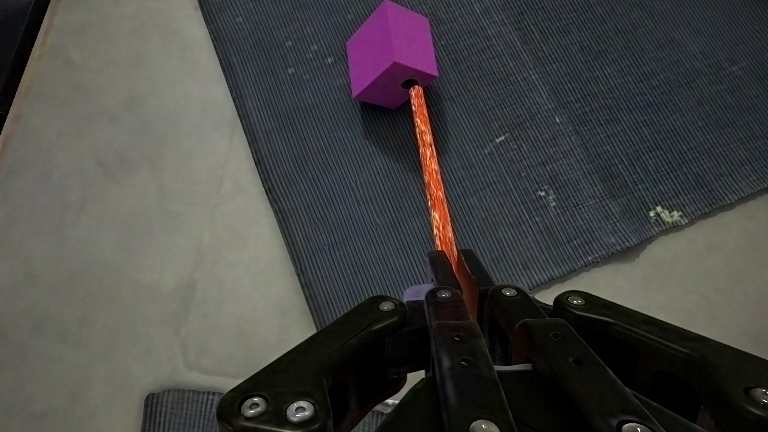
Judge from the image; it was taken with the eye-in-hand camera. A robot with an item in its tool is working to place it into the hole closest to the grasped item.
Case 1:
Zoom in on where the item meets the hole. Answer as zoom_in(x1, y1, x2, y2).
zoom_in(360, 30, 460, 130)
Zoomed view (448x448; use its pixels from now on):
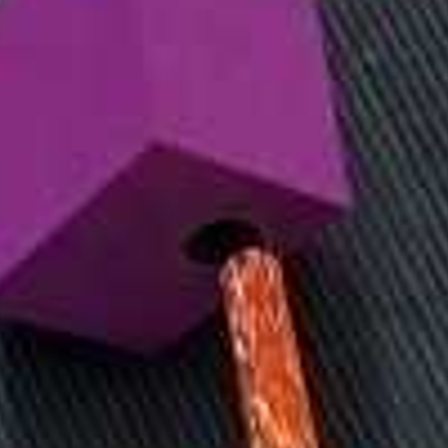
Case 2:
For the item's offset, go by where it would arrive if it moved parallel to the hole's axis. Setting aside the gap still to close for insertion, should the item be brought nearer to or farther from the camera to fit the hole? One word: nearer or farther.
farther
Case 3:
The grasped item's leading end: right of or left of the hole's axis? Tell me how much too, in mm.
3 mm right
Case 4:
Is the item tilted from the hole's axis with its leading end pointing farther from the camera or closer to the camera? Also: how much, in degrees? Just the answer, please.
28° farther
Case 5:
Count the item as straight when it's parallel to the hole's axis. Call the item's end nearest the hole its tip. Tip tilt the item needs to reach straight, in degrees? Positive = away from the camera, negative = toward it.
-28°
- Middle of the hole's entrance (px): (222, 243)
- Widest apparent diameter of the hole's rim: 83 px
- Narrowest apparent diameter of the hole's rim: 44 px
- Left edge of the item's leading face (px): (221, 279)
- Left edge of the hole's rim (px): (181, 251)
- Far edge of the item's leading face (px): (254, 299)
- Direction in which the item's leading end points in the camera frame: [-0.05, -0.75, 0.66]
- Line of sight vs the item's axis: 32°
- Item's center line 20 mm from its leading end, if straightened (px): (269, 399)
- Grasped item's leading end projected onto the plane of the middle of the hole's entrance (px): (241, 219)
